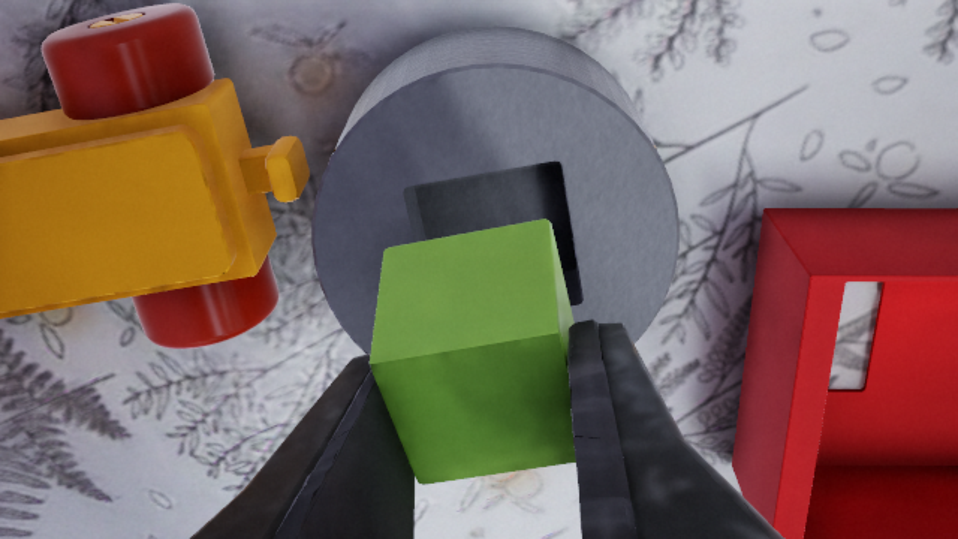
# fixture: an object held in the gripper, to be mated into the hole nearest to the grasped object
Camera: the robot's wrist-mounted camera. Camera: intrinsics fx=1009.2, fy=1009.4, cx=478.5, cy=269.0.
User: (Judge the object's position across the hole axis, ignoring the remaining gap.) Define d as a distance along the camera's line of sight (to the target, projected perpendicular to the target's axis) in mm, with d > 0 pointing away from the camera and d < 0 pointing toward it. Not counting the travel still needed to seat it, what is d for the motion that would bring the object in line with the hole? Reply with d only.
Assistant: 2.1
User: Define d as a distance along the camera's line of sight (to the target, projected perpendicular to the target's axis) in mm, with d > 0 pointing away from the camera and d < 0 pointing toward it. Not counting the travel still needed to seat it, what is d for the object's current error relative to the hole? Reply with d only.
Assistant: -2.1
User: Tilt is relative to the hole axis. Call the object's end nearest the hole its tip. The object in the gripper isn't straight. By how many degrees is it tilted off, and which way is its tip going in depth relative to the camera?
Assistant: 14°, tip toward the camera
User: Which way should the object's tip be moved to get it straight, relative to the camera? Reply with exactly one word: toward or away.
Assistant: away
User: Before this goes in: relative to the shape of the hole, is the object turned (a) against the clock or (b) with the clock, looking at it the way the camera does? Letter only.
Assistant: a
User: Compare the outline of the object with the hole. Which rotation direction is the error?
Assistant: Counterclockwise
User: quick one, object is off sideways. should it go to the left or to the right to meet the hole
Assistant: to the right
